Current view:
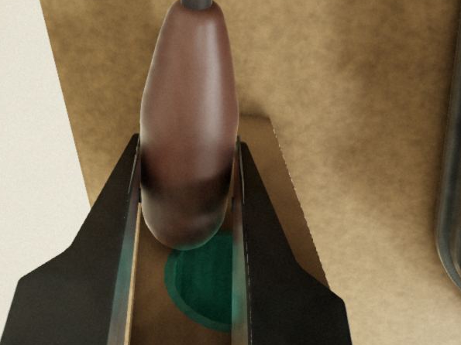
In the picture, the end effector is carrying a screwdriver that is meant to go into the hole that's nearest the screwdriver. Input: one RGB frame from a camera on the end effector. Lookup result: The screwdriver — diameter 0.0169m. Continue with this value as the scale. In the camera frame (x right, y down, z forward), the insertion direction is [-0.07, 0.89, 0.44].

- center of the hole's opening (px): (229, 275)
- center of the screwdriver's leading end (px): (182, 227)
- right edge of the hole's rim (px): (286, 282)
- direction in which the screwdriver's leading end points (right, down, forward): [-0.05, 0.80, 0.59]
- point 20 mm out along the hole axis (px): (240, 192)
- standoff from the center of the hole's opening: 2 mm
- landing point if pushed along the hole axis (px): (182, 235)

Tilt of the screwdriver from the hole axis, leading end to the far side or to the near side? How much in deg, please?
10 degrees to the far side

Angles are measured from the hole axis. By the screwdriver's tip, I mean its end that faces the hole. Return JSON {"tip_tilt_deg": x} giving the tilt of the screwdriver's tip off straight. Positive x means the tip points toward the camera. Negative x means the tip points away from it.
{"tip_tilt_deg": -10}

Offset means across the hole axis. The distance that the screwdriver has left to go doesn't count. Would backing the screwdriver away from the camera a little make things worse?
Yes

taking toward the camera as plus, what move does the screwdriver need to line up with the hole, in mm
+9 mm
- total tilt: 10 degrees
